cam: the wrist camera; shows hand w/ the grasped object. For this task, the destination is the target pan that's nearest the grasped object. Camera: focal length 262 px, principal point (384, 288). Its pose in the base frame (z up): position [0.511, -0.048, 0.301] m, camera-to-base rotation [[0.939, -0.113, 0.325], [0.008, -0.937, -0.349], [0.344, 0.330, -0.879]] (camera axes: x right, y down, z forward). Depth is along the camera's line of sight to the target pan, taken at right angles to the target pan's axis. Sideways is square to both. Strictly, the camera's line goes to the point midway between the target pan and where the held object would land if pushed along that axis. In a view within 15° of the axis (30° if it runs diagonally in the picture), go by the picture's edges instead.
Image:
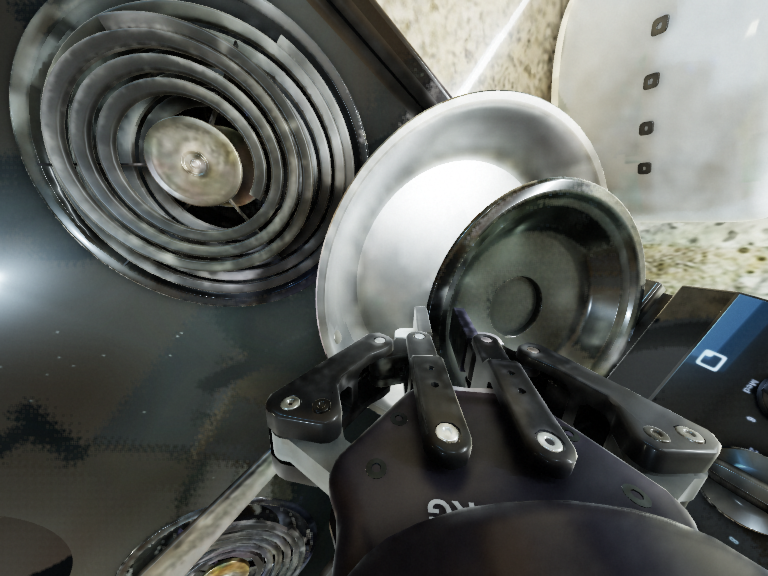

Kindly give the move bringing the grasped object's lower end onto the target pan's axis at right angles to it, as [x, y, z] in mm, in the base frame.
[2.6, 1.1, 0.0]
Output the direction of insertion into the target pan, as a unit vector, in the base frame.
[0.00, 0.00, -1.00]
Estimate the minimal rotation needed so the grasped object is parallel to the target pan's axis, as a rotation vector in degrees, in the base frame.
[5, 6, 0]
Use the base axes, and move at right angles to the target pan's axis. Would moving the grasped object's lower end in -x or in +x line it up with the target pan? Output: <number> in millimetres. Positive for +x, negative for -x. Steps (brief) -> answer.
Move down in the image ≈ -2.2 mm, along [-0.46, -0.89, 0.00]
Move away from the camera ≈ 1.8 mm, along [0.89, -0.46, 0.00]
x: -2.2 × -0.46 + 1.8 × 0.89 = 2.6 mm
So: 2.6
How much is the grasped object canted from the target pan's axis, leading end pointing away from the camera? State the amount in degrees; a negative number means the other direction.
7
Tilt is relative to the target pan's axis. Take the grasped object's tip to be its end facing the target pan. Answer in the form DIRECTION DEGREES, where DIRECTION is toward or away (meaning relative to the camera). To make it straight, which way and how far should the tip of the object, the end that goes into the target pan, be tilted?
toward 7
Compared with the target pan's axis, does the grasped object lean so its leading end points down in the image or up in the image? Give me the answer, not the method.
down
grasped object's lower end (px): (512, 305)
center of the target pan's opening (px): (484, 288)
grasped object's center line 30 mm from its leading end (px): (541, 318)
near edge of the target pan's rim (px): (338, 216)
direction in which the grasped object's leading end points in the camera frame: [-0.25, -0.25, 0.93]
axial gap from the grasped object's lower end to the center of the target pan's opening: 36.8 mm
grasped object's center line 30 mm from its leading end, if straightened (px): (544, 321)
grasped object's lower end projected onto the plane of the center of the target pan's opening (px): (482, 290)
